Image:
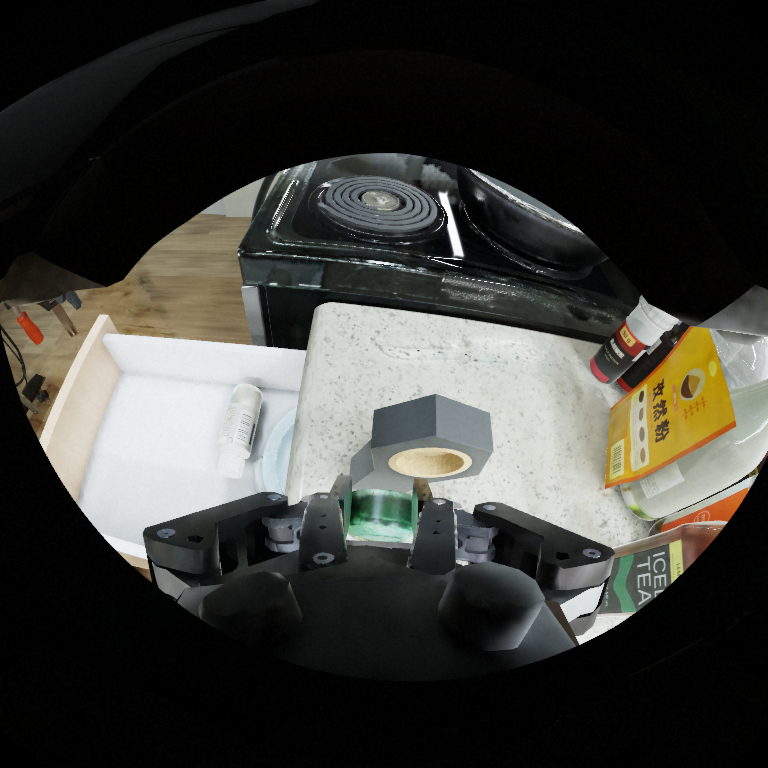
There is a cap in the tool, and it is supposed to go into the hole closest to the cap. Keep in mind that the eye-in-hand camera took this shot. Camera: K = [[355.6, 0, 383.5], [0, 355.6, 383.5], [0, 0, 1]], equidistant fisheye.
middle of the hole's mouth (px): (430, 464)
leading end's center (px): (382, 499)
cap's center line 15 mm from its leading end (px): (380, 525)
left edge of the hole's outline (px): (395, 463)
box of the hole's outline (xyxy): [396, 451, 464, 475]
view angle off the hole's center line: 69°
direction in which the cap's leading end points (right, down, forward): [0.07, -0.83, 0.55]
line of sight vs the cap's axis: 75°
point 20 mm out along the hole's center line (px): (429, 495)
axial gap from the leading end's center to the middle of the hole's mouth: 27 mm
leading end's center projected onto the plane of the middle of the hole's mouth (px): (385, 454)
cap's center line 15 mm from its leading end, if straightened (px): (380, 525)

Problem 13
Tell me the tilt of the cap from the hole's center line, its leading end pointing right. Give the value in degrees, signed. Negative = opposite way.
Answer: +1

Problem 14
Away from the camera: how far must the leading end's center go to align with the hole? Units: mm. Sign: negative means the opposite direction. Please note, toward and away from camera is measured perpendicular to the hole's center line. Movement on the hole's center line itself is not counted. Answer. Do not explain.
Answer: +14

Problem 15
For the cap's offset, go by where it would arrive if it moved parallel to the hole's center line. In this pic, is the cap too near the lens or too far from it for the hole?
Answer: Too near
